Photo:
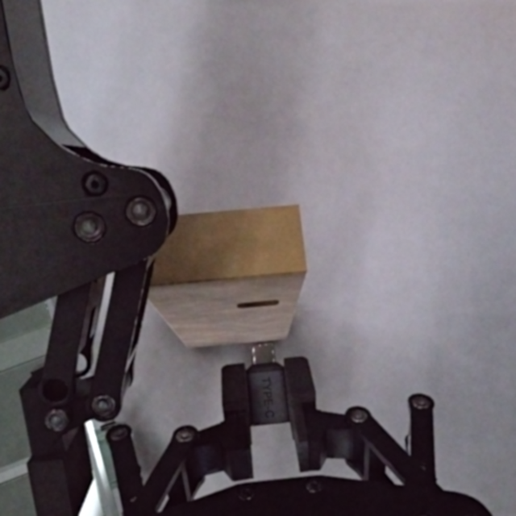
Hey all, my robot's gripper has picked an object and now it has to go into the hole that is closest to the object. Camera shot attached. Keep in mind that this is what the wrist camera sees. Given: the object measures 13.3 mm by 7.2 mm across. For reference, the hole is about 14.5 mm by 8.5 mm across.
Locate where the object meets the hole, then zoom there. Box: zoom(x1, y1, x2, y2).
zoom(140, 280, 350, 490)
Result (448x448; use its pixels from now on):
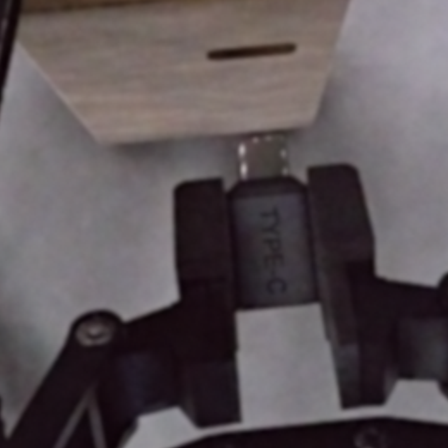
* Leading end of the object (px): (260, 138)

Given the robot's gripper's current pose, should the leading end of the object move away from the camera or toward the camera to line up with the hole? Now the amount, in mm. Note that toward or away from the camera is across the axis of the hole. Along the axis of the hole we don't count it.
Toward, 2.2 mm

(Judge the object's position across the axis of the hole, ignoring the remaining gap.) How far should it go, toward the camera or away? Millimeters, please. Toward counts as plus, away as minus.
+2.2 mm
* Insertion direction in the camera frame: [-0.09, -0.95, 0.31]
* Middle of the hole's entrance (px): (251, 52)
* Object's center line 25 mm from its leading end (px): (277, 301)
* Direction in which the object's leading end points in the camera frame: [-0.10, -0.93, 0.35]
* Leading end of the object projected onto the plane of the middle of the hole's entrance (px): (252, 55)

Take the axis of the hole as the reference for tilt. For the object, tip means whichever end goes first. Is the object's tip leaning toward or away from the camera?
It's leaning away from the camera.
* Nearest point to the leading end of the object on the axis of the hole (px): (259, 136)

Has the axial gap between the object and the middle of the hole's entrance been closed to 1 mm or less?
No
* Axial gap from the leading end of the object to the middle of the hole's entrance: 13.6 mm
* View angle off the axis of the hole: 77°
